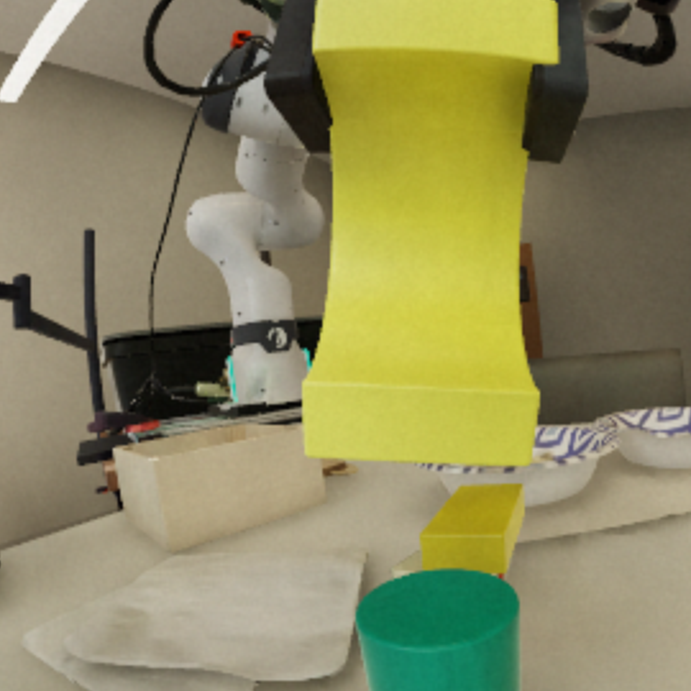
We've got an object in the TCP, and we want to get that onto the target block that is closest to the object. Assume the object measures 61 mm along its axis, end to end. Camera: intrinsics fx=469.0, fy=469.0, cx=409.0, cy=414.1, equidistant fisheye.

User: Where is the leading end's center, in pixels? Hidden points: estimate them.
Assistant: (418, 424)

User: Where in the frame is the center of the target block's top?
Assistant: (436, 601)

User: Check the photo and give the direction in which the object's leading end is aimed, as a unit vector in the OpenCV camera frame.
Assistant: [-0.04, 0.95, 0.32]

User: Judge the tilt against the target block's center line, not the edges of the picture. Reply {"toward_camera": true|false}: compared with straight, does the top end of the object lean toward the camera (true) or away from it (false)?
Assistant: {"toward_camera": true}

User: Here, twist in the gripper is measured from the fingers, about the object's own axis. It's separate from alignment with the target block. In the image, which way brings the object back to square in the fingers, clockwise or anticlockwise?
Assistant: clockwise

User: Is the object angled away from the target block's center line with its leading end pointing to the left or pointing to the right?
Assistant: left

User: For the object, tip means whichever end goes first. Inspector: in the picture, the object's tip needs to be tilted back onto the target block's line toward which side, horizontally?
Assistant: Right

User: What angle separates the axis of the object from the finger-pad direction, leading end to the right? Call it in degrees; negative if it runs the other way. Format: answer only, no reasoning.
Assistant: 1.4
